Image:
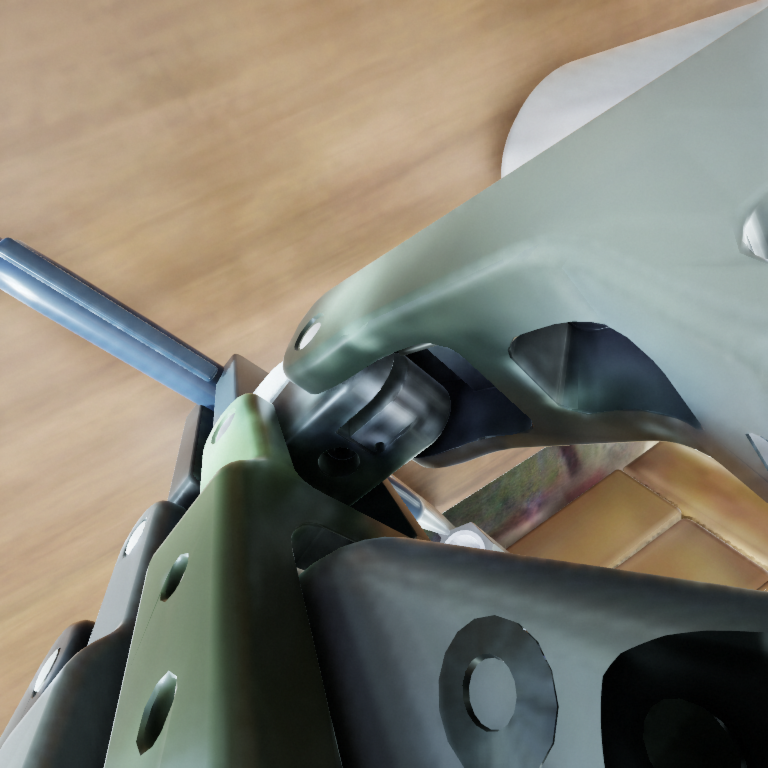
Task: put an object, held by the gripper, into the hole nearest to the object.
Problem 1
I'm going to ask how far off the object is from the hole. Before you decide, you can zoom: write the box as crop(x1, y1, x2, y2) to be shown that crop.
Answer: crop(360, 480, 480, 600)
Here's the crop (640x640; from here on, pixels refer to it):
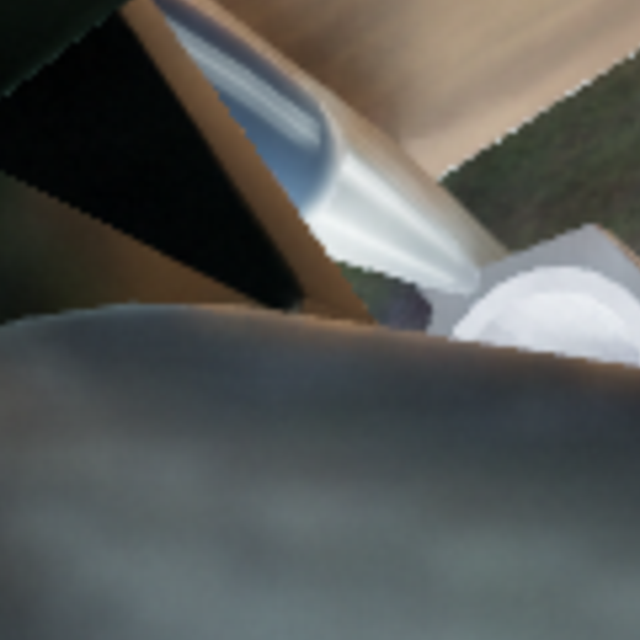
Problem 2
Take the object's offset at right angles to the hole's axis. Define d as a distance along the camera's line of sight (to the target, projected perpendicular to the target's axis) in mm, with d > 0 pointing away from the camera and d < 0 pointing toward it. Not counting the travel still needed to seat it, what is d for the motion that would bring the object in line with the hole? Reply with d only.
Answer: -4
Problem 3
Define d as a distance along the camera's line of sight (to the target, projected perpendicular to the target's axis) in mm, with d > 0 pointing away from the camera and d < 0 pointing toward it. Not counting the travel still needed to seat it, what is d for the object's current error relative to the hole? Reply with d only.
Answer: 4
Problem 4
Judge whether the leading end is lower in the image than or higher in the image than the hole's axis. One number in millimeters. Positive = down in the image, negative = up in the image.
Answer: -3
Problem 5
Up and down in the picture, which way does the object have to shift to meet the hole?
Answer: Down
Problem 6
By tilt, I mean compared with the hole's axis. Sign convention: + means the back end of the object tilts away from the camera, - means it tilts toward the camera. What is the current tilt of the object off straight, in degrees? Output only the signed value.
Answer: +11
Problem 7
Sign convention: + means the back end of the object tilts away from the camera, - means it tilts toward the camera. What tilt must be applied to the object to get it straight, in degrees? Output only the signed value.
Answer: -11
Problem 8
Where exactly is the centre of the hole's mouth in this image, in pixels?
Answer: (545, 401)
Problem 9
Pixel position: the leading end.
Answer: (475, 284)
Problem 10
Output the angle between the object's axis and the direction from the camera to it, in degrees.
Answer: 48°
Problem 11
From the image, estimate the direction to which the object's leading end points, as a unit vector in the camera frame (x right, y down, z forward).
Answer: [0.73, 0.55, 0.41]
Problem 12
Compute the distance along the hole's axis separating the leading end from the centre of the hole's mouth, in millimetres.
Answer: 6 mm
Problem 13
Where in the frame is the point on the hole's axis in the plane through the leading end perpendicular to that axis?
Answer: (493, 365)
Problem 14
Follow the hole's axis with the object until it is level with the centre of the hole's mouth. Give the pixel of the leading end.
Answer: (525, 321)
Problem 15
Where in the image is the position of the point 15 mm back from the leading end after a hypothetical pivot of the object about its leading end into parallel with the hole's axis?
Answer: (336, 182)
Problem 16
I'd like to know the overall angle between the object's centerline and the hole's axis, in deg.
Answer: 11°
